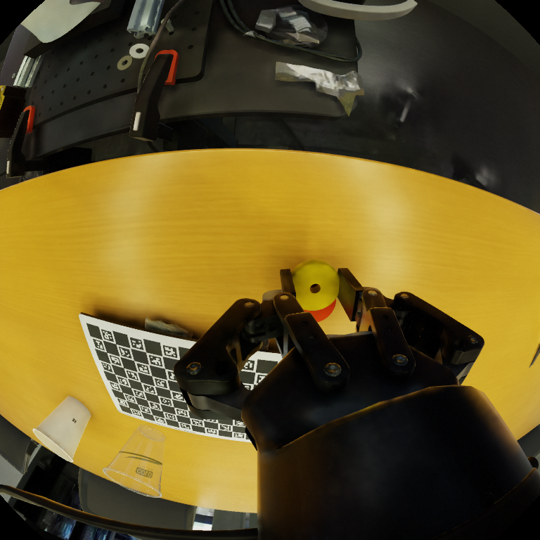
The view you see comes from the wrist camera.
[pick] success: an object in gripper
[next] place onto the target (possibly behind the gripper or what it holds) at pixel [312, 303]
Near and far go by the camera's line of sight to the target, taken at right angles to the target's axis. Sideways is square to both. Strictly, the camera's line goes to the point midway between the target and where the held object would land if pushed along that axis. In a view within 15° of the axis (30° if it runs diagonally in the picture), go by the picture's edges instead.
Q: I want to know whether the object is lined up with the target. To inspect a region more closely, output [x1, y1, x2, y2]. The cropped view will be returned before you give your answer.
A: [210, 220, 370, 380]
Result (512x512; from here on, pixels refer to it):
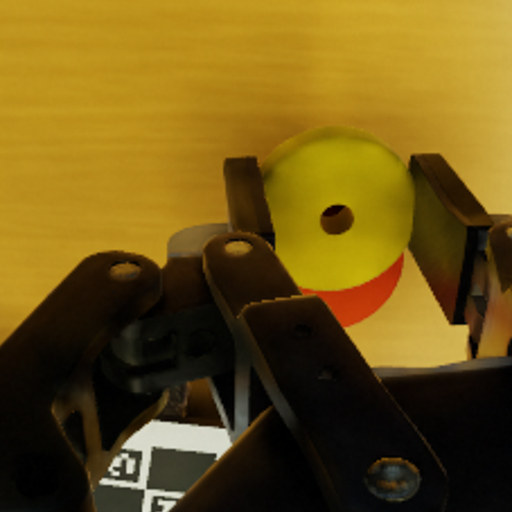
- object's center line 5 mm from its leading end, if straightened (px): (332, 210)
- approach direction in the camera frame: [0.01, -0.33, 0.94]
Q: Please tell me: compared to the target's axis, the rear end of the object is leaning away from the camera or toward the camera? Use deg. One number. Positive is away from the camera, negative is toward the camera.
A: 4
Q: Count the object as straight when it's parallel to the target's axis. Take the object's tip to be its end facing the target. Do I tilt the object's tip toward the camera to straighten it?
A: No.
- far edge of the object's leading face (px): (352, 267)
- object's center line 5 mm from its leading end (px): (333, 211)
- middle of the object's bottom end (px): (329, 201)
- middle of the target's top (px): (329, 267)
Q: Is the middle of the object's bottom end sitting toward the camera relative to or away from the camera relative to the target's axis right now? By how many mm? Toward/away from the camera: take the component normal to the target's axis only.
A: toward, 18.2 mm
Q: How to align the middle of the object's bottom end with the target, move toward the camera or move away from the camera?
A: away
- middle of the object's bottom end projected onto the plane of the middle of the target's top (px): (326, 195)
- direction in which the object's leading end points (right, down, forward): [-0.02, -0.39, 0.92]
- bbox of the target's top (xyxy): [253, 195, 404, 333]
